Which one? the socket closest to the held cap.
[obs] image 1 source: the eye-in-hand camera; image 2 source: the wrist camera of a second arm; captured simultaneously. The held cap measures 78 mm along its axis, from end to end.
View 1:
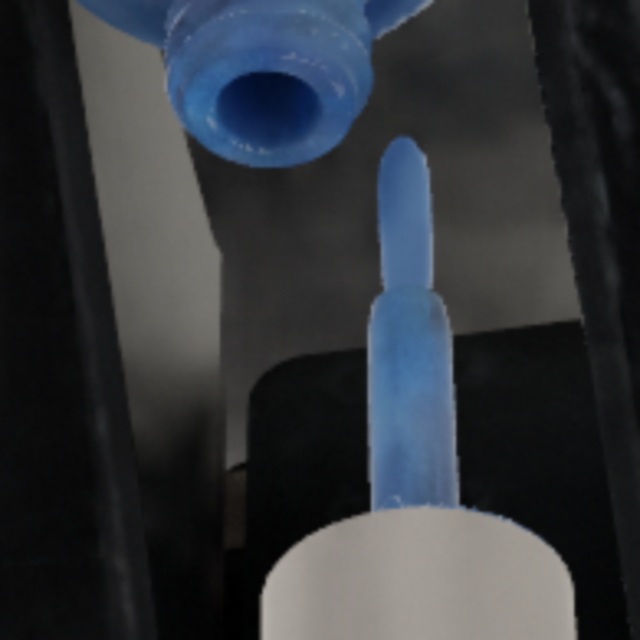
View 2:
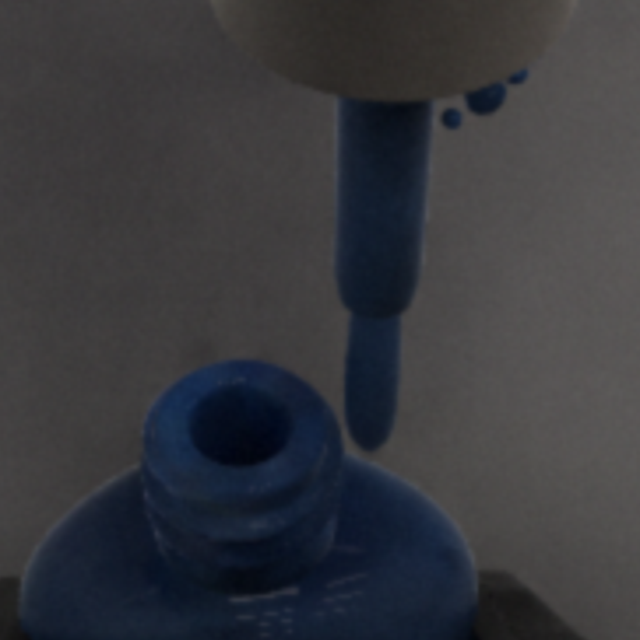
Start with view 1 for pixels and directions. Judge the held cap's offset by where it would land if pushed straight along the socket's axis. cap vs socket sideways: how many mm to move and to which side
8 mm, left
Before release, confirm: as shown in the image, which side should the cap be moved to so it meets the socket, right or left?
Left
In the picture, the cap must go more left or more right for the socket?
More left
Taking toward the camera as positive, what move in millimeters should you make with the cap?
2 mm
